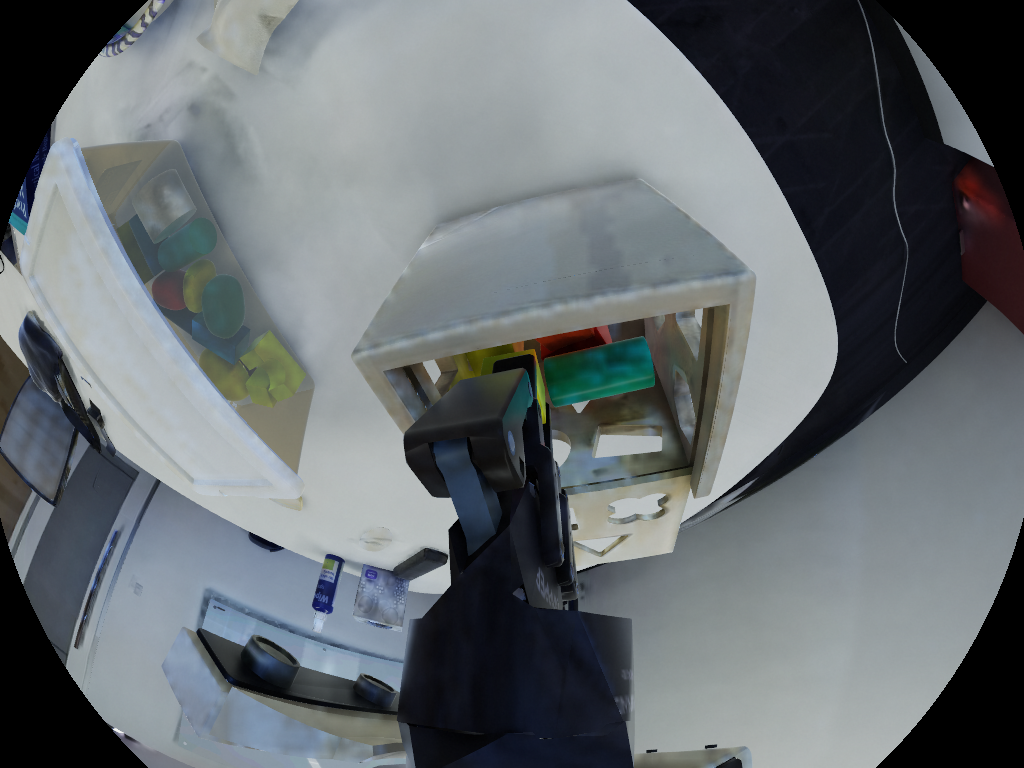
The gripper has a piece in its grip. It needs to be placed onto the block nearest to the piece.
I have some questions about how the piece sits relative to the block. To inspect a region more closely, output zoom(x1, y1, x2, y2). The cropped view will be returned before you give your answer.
zoom(450, 290, 600, 440)
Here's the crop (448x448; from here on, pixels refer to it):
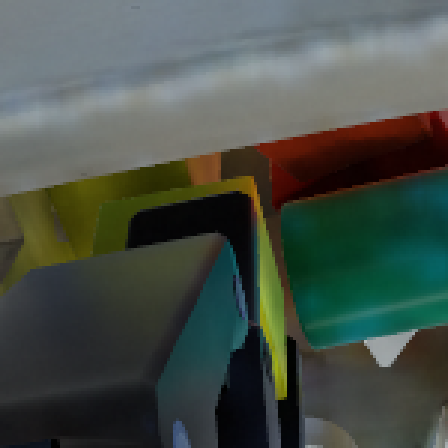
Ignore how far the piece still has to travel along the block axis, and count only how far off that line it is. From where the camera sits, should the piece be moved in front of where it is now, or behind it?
behind
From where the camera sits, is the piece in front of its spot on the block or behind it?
in front
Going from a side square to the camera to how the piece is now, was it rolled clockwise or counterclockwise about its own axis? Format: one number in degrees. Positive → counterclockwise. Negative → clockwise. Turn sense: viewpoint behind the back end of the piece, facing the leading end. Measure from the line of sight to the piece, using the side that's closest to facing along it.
17
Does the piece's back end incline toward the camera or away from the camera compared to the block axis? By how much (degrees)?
3° toward
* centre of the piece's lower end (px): [193, 249]
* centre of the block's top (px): [131, 221]
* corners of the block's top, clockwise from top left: [38, 181], [180, 150], [219, 260], [86, 285]
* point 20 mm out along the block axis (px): [122, 288]
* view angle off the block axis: 40°
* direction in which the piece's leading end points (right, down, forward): [0.04, -0.64, 0.77]
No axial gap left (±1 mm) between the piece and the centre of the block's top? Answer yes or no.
no
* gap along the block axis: 10.4 mm
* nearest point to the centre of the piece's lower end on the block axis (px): [126, 255]
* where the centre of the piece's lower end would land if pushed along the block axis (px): [195, 215]
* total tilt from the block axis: 3°
